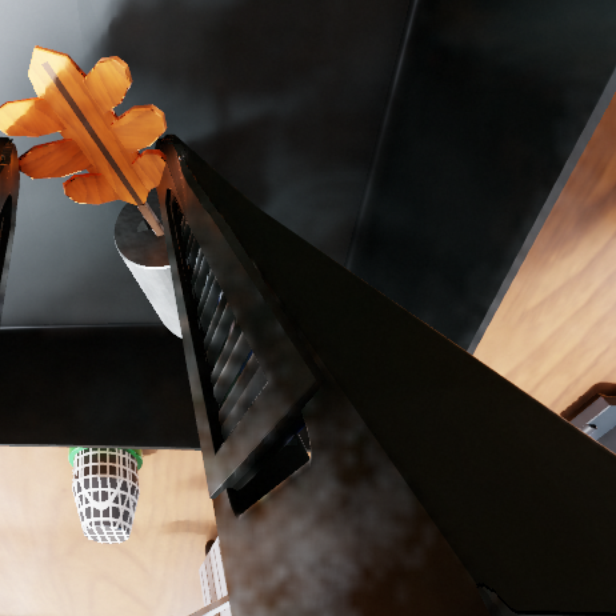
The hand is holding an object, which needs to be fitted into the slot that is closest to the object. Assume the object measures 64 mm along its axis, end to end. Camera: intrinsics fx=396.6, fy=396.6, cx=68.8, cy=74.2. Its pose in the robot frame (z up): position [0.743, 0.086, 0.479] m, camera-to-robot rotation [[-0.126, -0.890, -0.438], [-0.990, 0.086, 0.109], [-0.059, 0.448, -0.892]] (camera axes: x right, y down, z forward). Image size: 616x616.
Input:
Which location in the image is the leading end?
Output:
(161, 232)
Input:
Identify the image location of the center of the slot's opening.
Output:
(160, 220)
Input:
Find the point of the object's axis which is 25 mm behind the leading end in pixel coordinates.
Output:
(120, 172)
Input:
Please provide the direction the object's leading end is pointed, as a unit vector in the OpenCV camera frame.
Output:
[0.50, 0.76, 0.40]
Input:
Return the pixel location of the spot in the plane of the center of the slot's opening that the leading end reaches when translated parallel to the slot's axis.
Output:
(162, 234)
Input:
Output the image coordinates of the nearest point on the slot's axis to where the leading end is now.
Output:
(159, 218)
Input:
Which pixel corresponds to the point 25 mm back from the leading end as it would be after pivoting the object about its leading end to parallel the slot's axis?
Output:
(125, 167)
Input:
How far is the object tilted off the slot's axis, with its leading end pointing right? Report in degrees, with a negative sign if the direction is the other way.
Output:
4
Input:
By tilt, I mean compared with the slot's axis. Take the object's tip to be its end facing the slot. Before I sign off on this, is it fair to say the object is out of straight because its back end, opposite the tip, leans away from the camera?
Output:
No
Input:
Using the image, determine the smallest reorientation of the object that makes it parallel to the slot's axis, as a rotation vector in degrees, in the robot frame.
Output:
[-1, 3, -3]
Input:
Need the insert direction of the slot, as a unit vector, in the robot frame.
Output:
[-0.94, -0.33, 0.00]
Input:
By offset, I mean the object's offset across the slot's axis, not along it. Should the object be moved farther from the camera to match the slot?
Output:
Yes
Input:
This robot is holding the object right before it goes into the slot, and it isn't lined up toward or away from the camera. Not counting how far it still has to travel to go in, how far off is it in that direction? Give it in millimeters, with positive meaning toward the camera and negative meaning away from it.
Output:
+5 mm
